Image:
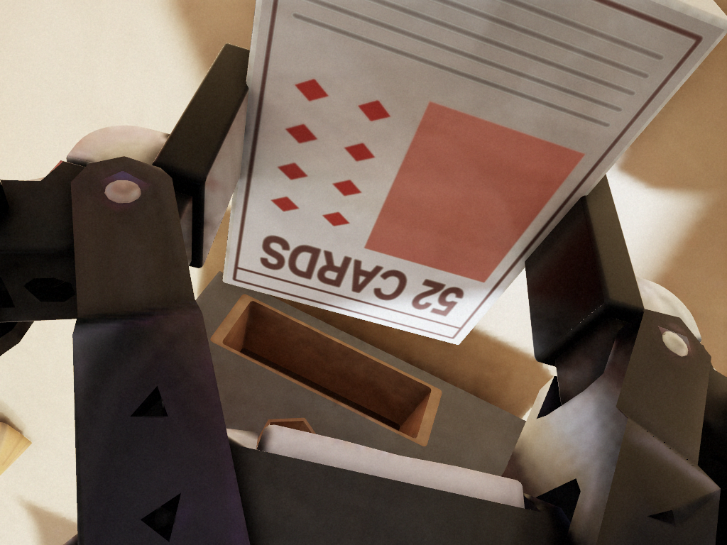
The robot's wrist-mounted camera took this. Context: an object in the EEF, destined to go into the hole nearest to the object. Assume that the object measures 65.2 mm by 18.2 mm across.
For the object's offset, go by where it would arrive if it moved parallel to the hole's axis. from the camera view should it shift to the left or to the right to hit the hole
to the right
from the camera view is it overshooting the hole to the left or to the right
to the left
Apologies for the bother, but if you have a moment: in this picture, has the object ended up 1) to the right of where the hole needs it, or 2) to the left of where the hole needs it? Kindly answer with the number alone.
2
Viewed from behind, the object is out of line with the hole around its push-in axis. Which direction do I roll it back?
Clockwise
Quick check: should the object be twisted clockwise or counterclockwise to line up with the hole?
clockwise
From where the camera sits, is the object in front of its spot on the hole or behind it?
behind
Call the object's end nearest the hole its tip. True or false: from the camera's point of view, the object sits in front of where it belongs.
False
